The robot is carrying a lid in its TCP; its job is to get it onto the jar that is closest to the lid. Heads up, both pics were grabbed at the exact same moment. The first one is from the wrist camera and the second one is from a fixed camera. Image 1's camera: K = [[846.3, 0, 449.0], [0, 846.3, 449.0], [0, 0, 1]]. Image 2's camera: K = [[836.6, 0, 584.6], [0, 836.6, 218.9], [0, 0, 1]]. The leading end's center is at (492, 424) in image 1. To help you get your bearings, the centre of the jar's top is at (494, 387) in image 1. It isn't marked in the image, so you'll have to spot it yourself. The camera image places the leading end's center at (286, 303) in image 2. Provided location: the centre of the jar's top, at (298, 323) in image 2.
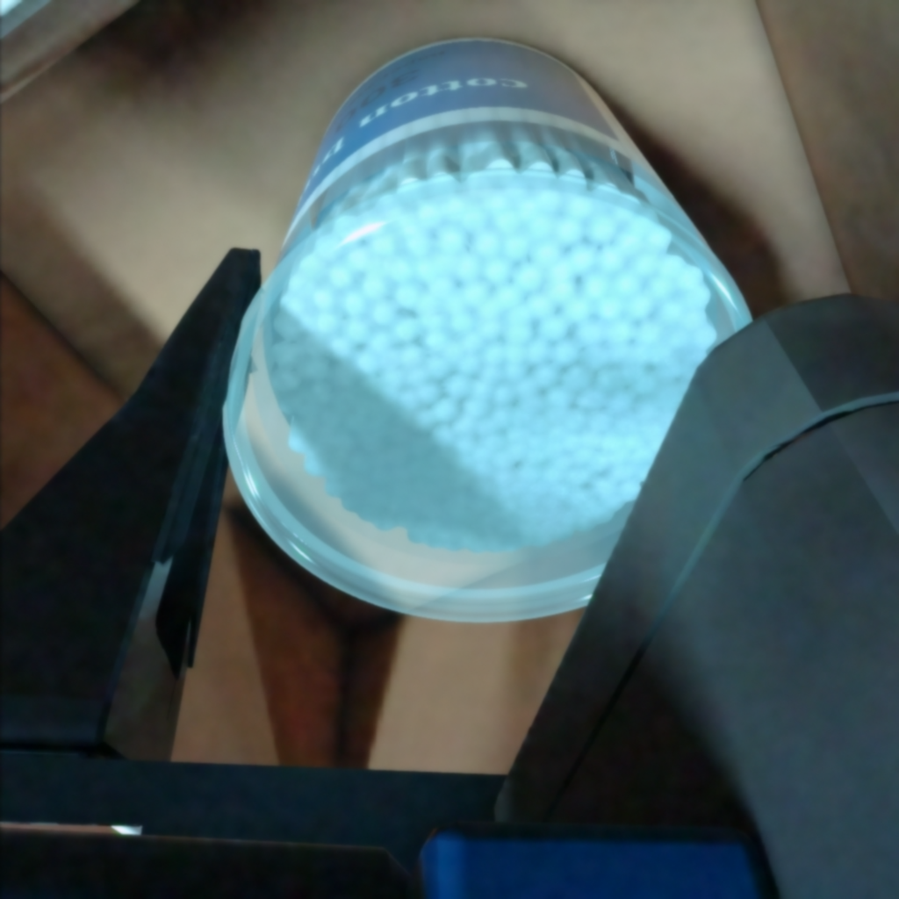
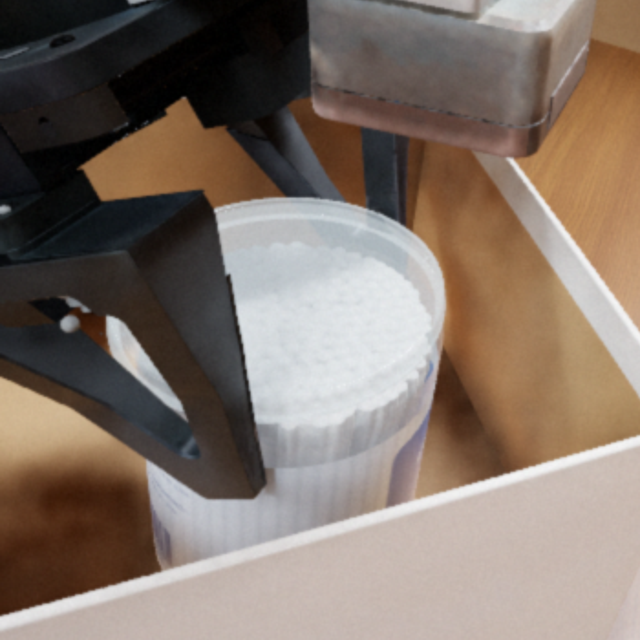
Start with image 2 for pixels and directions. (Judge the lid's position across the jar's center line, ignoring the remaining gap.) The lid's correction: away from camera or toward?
Toward the camera.
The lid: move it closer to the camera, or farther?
Closer
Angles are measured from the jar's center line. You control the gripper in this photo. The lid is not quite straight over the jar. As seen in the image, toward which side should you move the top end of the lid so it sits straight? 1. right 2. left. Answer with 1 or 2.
1
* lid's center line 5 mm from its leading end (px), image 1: (495, 445)
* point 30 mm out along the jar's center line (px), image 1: (509, 507)
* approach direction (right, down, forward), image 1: [-0.02, -0.58, 0.82]
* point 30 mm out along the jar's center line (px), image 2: (302, 231)
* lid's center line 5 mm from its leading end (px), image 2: (285, 288)
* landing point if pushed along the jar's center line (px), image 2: (285, 319)
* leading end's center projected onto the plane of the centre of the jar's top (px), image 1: (490, 405)
